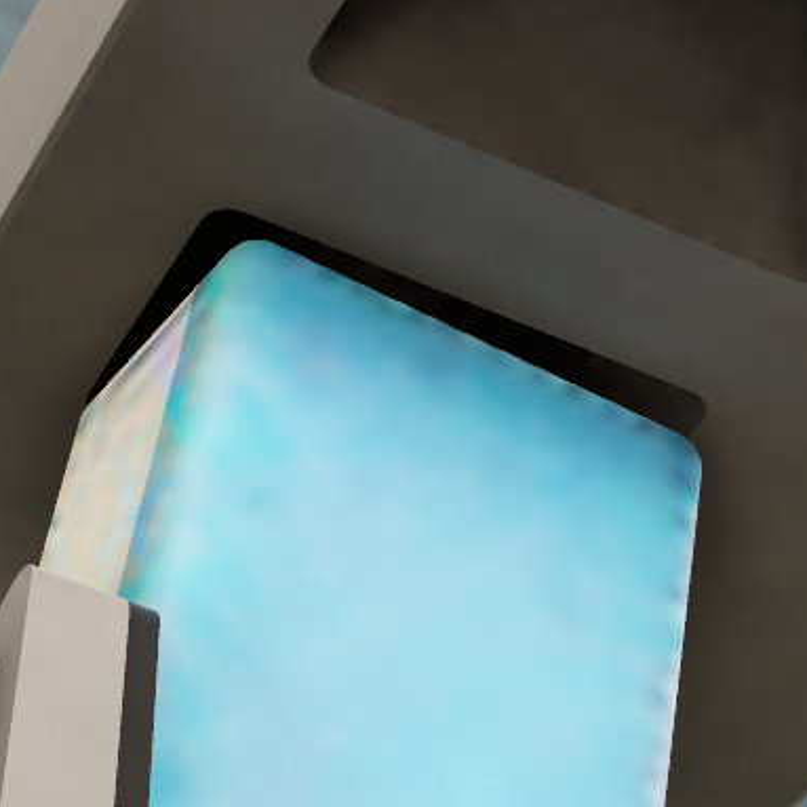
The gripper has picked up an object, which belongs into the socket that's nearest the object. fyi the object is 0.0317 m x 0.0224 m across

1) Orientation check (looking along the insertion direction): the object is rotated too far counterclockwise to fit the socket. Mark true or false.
False
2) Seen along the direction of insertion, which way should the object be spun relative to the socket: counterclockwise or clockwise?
It should be spun counterclockwise.
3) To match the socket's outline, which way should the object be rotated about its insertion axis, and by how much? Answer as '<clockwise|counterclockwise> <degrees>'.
counterclockwise 5.4
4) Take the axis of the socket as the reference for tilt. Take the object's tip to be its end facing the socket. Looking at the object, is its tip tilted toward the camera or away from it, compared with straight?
toward
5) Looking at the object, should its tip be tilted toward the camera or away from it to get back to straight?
away
